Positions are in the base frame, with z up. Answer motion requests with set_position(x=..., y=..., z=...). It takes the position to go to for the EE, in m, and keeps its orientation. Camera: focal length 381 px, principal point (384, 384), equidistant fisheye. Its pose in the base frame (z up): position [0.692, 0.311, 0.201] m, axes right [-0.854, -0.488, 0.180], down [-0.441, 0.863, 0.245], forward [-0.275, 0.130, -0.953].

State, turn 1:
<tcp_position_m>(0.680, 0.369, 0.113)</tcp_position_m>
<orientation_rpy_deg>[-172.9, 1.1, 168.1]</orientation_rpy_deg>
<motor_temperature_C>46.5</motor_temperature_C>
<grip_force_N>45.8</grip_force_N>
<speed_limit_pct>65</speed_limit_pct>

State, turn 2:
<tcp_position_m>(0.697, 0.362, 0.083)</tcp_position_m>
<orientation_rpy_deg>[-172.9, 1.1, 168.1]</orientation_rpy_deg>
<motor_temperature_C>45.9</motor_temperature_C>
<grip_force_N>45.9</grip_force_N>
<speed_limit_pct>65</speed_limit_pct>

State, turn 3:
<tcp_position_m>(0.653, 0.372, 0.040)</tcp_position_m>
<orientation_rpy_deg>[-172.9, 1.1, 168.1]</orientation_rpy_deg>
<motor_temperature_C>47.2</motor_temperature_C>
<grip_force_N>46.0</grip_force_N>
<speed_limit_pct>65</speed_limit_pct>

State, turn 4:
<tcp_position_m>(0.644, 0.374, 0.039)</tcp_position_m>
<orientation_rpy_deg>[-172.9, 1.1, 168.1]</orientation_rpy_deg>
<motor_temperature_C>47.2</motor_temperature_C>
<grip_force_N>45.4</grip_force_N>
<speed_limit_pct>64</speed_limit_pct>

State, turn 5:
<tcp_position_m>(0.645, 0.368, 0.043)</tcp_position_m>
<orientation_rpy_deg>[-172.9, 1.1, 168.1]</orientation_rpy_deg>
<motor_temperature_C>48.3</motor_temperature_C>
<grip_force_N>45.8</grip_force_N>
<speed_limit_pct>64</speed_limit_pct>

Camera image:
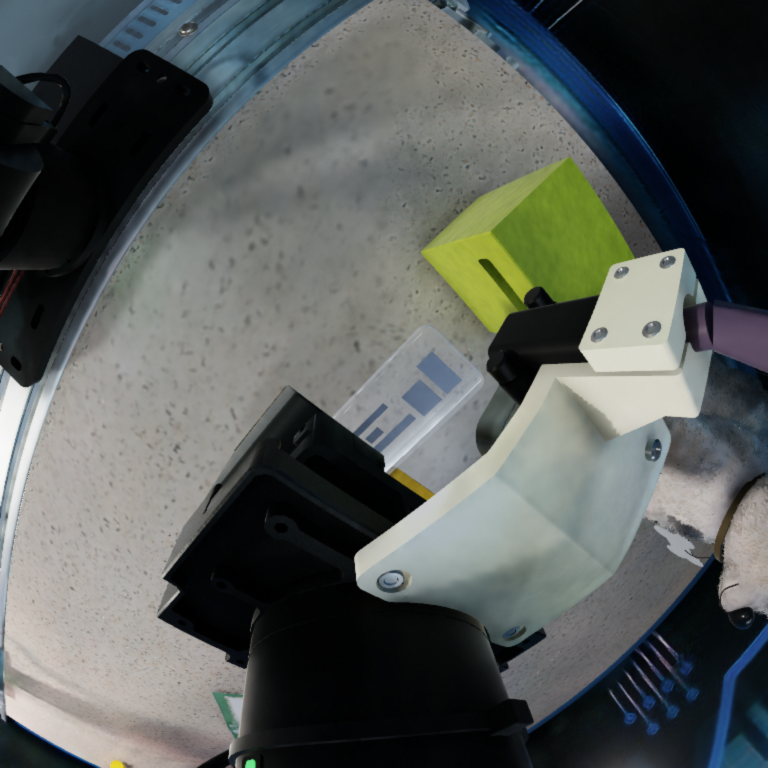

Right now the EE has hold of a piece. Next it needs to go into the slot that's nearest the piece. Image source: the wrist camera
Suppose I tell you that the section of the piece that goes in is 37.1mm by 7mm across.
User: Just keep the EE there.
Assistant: set_position(x=0.645, y=0.368, z=0.043)
